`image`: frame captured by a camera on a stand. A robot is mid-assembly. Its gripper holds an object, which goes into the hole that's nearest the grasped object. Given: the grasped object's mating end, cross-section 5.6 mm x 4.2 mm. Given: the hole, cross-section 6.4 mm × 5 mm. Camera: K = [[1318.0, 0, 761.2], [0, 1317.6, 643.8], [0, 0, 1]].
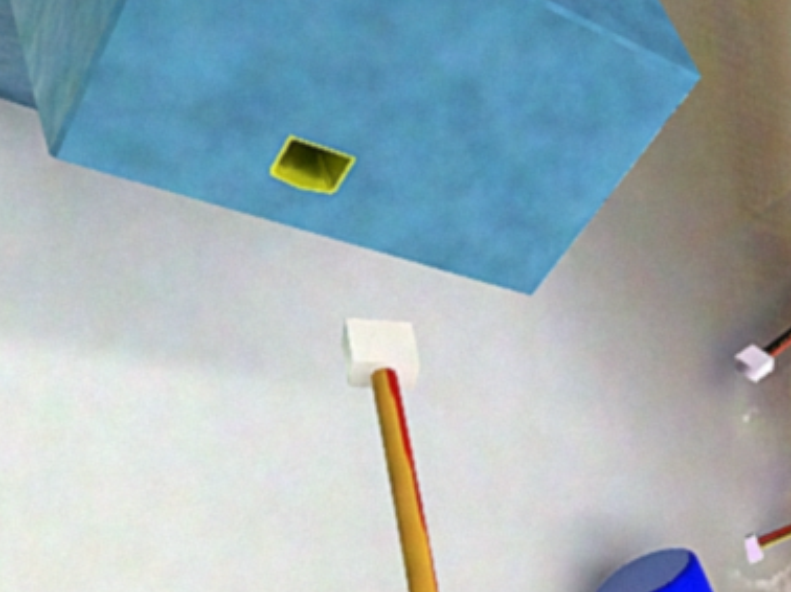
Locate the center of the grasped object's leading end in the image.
(375, 334)

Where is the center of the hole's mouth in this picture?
(311, 167)

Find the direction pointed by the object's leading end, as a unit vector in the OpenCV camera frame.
[-0.31, -0.79, 0.53]

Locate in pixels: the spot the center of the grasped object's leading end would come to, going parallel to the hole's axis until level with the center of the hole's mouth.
(296, 116)

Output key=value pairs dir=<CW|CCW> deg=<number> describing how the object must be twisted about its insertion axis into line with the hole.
dir=CW deg=20

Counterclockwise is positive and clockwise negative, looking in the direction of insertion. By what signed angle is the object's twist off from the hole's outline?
+20°

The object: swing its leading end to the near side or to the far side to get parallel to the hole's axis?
near side

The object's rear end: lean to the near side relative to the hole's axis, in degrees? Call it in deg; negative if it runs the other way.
8

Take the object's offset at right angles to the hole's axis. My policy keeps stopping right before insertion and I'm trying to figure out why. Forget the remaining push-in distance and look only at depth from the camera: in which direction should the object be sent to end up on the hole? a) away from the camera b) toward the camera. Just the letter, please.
a

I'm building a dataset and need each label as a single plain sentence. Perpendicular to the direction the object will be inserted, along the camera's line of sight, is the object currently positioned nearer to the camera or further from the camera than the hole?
It is positioned nearer to the camera.

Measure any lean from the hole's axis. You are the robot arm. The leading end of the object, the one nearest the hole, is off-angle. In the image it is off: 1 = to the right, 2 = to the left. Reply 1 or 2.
1

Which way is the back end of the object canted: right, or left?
It's canted left.

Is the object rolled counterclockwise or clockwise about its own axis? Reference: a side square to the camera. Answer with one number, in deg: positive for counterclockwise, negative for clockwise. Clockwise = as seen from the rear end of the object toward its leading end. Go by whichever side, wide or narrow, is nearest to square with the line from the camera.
-17

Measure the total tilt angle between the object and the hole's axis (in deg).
9
